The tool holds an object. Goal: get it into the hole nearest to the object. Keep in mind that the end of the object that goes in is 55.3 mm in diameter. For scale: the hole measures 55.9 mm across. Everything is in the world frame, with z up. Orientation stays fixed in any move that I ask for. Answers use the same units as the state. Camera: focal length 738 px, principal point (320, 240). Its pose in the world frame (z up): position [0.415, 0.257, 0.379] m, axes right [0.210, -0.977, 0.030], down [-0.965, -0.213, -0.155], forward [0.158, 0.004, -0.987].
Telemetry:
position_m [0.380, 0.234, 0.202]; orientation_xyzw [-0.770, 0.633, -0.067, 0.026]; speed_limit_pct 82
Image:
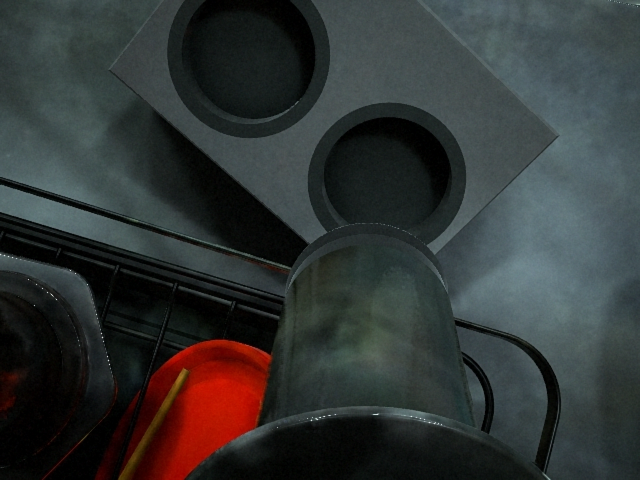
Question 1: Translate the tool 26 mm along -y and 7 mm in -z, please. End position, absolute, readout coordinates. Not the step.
[0.380, 0.208, 0.195]
